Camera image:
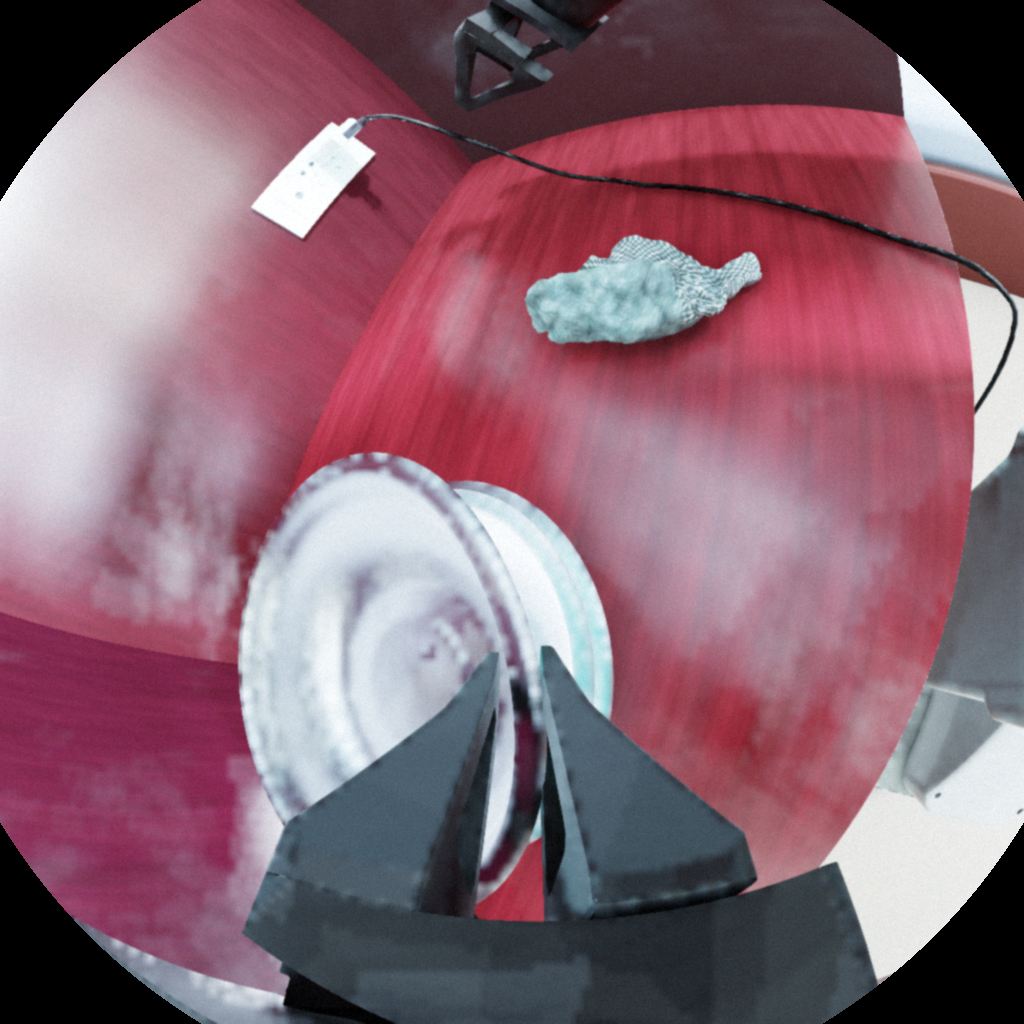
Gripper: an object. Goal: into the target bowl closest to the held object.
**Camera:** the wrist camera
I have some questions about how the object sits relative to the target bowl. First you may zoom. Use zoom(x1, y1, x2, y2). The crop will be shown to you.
zoom(170, 394, 800, 1024)
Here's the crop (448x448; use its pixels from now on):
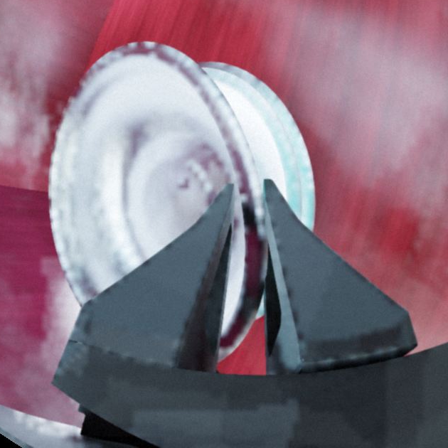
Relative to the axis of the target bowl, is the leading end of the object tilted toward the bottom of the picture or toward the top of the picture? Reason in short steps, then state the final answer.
Leading end at (173, 205)
30 mm back along its center line: (134, 209)
If it were straight, that would be at (134, 205)
The difference has a component of 4.1 px toward the bottom of the picture
At about 1.8 px/mm, that's 4.1 / 1.8 = 2.3 mm
Its tail end leans asin(2.3 / 30) = 4° that way, so its leading end points toward the top of the picture
Final answer: up
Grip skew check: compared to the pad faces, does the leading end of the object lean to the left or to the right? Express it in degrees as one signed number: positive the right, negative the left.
30
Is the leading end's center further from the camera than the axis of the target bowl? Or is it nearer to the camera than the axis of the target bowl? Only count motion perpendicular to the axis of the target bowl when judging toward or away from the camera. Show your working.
Leading end at (173, 205), target bowl at (171, 196)
Gap along the axis ≈ 7.8 mm
Pushed straight in, it lands at (182, 205)
Its miss has a component of 10.3 px nearer to the camera
Scale that way ≈ 1.08 px/mm
Offset = 10.3 / 1.08 = 9.5 mm
Final answer: nearer
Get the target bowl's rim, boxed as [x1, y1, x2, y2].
[108, 78, 285, 314]
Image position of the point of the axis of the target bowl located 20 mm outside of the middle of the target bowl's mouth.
(148, 195)
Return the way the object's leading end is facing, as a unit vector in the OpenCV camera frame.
[0.53, 0.22, 0.82]
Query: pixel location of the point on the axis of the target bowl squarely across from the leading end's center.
(162, 196)
